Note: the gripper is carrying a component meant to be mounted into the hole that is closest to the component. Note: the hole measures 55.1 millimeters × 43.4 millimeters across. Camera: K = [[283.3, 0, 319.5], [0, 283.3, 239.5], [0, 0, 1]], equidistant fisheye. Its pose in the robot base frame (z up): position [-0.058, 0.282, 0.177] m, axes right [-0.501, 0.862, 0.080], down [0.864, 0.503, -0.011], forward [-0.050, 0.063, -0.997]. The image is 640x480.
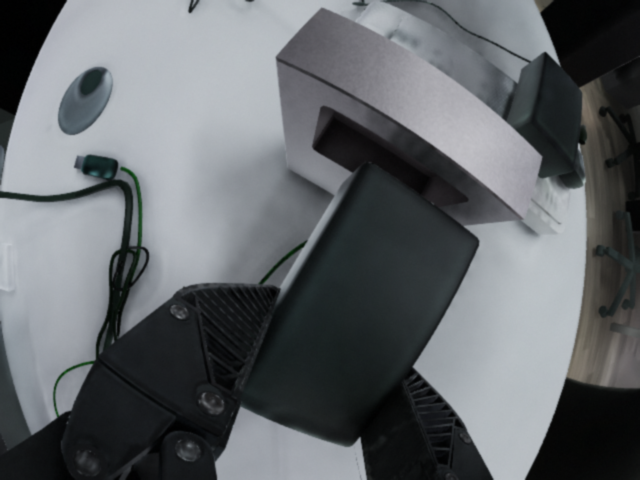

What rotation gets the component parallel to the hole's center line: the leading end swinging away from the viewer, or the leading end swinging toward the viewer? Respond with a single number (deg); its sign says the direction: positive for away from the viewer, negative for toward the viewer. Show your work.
If it were straight, the component would be seen about 72° from end-on
It's seen about 73° from end-on
Its rear end leans 73 - 72 = 1° away from the viewer, so its leading end points toward the viewer
So: 1

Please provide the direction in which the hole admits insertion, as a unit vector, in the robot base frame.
[-1.00, 0.00, 0.00]

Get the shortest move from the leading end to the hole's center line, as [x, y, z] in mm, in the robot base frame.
[0.0, -16.1, 2.2]

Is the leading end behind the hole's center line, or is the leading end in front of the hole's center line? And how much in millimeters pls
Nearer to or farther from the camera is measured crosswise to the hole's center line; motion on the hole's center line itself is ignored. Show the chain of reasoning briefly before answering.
Leading end at (408, 204), hole at (380, 168)
Gap along the axis ≈ 5.1 mm
Pushed straight in, it lands at (414, 193)
Its miss has a component of 5.1 px away from the viewer
Scale that way ≈ 0.96 px/mm
Offset = 5.1 / 0.96 = 5.3 mm
So: 5.3 mm behind

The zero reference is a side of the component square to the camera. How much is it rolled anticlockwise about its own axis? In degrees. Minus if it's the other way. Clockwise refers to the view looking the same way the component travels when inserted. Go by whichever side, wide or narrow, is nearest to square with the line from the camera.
-17

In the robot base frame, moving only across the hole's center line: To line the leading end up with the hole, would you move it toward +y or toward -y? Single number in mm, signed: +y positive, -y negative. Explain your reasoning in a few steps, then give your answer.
Move to the right ≈ -15.3 mm, along [0.00, 0.98, 0.20]
Move away from the viewer ≈ -5.4 mm, along [0.00, 0.20, -0.98]
y: -15.3 × 0.98 + -5.4 × 0.2 = -16.1 mm
So: -16.1
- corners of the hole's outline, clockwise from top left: (319, 101), (471, 200), (416, 213), (311, 149)
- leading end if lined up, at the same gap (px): (373, 180)
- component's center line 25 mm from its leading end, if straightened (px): (376, 263)
